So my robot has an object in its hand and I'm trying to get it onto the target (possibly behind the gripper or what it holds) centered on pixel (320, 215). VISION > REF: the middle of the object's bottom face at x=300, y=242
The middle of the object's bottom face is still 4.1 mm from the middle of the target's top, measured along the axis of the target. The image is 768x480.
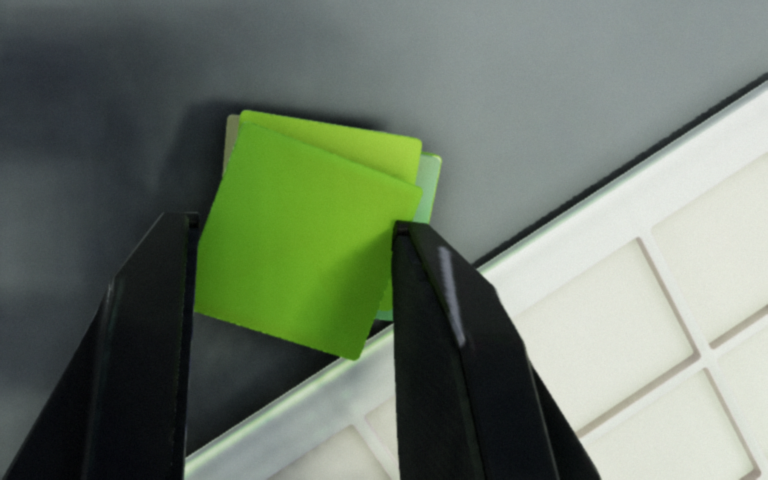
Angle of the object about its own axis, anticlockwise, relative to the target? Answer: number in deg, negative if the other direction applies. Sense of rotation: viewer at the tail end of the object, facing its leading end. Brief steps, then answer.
Across its leading end, its midline runs from x=268, y=329 to x=334, y=153
Matched to the target, that would run from x=287, y=333 to x=314, y=148
So it's rolled about 12° clockwise
Final answer: -12

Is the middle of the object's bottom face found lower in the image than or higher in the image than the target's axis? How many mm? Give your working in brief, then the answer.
Leading end at x=300, y=242, target at x=320, y=215
Gap along the axis ≈ 4.1 mm
Pushed straight on, it lands at x=298, y=236
Its miss has a component of 19.8 px toward the bottom of the picture
Scale that way ≈ 6.69 px/mm
Offset = 19.8 / 6.69 = 3.0 mm
Final answer: Lower, 3.0 mm

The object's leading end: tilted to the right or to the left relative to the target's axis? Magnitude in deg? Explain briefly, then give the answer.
Leading end at x=300, y=242
10 mm back along its center line: x=310, y=255
If it were straight, that would be at x=307, y=258
The difference has a component of 2.9 px to the right
At about 7.74 px/mm, that's 2.9 / 7.74 = 0.4 mm
Its tail end leans asin(0.4 / 10) = 2° that way, so its leading end points to the left
Final answer: Left, 2°

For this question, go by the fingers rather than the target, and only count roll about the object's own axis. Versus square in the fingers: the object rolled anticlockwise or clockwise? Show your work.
Across its leading end, its midline runs from x=268, y=329 to x=334, y=153
Square in the fingers, that would run from x=292, y=333 to x=309, y=148
So it's rolled about 15° clockwise
Final answer: Clockwise

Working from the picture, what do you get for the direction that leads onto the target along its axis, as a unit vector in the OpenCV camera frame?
[-0.18, -0.21, 0.96]

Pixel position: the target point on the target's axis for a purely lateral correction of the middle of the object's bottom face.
x=323, y=221
